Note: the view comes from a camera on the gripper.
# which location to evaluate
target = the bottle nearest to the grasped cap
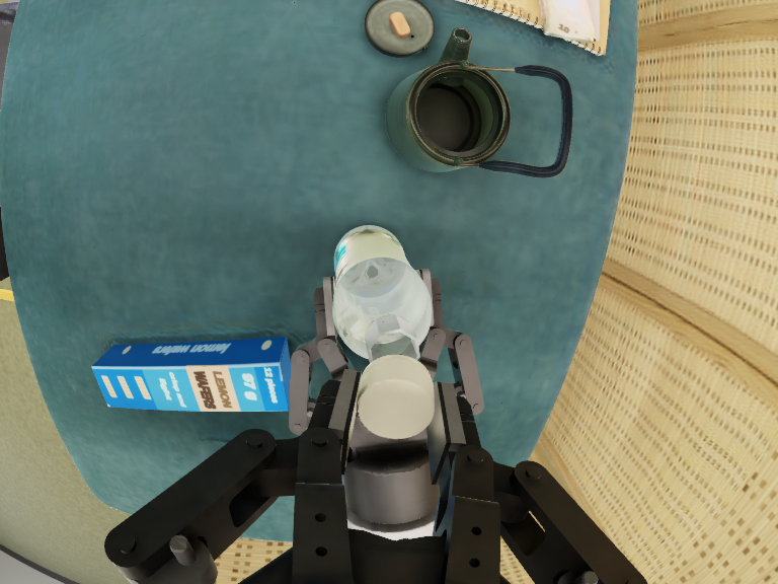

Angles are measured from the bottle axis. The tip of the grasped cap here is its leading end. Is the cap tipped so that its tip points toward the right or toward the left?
Its tip points toward the right.
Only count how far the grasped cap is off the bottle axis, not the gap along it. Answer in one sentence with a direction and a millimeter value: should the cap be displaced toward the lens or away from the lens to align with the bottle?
It should be displaced 3 mm toward the lens.
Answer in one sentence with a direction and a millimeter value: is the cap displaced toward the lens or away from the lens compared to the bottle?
It is displaced 3 mm away from the lens.
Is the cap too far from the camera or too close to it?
Too far from the camera, by 3 mm.
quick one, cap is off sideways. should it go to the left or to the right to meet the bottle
to the right
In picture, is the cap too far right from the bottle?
No
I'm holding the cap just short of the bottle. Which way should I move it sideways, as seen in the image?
Right.
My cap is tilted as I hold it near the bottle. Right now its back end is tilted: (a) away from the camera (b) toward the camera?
b
